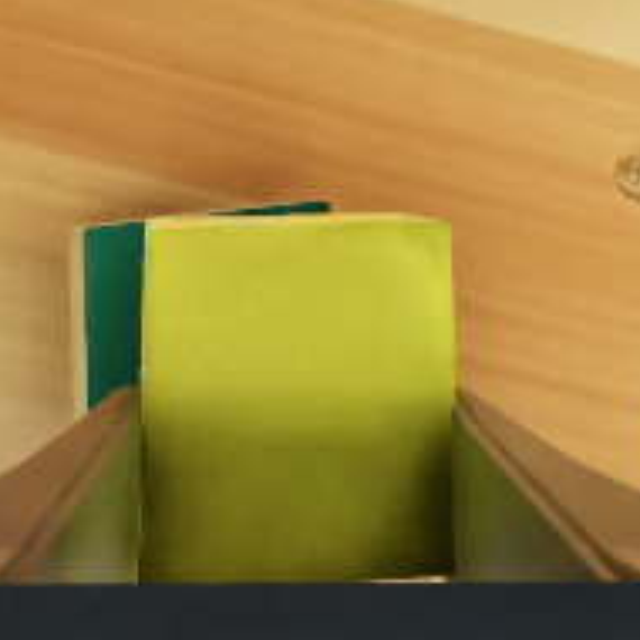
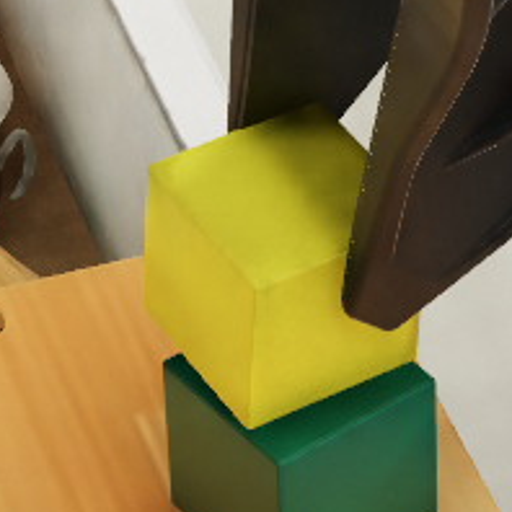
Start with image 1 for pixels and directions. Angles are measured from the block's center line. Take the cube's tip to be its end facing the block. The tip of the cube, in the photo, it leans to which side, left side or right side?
right

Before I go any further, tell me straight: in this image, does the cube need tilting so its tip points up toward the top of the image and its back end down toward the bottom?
No

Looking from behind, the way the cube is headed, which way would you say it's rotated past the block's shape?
Clockwise.

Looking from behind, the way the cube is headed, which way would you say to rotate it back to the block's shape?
Counterclockwise.

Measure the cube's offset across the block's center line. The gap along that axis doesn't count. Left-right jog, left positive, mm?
6.1 mm

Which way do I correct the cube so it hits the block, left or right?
left
